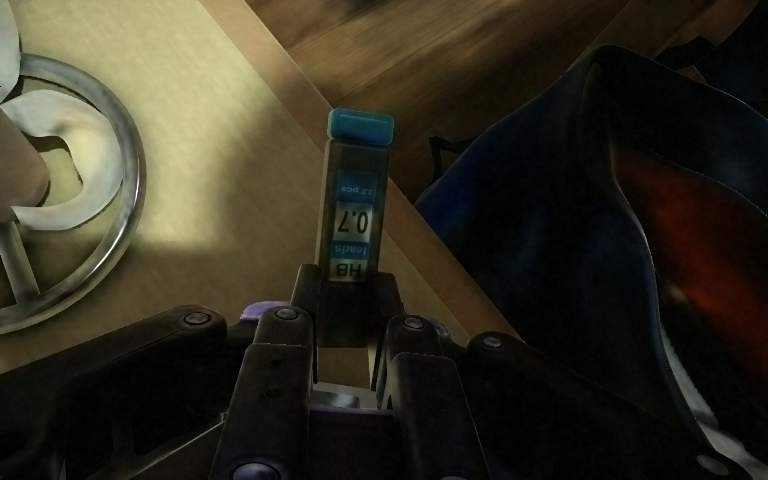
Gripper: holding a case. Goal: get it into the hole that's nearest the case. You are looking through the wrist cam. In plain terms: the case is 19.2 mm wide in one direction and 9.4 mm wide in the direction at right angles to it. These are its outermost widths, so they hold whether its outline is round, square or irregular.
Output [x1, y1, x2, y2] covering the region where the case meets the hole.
[110, 50, 510, 450]
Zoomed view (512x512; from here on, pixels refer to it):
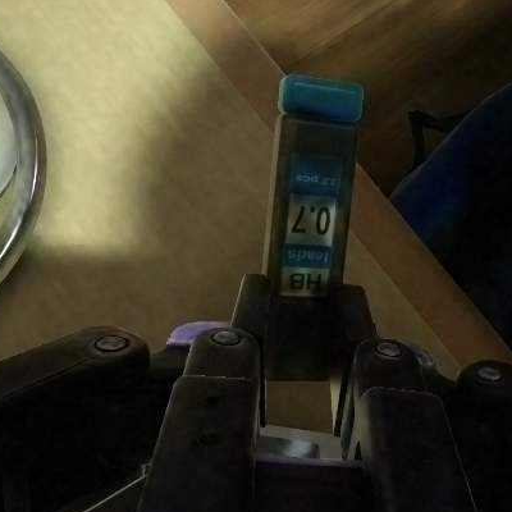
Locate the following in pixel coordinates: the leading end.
[291, 376]
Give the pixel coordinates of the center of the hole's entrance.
[276, 448]
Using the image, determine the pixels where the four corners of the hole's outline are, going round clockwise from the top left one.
[233, 431], [318, 443], [321, 466], [229, 453]
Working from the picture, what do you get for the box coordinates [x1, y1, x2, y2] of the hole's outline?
[229, 431, 321, 466]
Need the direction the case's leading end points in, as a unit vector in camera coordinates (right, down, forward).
[-0.11, 0.98, 0.15]
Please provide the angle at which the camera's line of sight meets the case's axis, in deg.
69.4
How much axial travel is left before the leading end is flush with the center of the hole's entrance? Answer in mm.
20 mm
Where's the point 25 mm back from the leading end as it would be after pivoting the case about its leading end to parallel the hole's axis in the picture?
[310, 281]
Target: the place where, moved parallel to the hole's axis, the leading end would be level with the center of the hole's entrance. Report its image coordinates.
[277, 448]
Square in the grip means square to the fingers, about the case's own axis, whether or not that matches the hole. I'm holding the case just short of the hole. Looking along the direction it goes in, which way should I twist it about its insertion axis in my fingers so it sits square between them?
Clockwise
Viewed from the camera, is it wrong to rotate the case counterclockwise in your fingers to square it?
Yes
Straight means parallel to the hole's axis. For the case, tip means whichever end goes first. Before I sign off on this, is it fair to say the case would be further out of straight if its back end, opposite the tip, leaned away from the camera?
No
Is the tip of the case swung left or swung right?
It's swung right.
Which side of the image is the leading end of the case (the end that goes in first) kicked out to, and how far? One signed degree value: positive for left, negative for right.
-4.8°
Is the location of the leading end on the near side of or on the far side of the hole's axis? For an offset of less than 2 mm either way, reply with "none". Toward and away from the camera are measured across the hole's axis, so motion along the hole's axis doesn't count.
none
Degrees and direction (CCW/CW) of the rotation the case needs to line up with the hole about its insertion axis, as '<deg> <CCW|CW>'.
11.4 CW
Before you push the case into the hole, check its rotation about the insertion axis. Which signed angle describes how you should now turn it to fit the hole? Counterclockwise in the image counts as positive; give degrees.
-11.4°
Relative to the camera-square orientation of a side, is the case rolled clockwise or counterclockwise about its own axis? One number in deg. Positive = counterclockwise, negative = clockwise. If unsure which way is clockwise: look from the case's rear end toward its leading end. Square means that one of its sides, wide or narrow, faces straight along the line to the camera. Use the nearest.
13.9
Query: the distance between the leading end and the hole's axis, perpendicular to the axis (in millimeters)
0
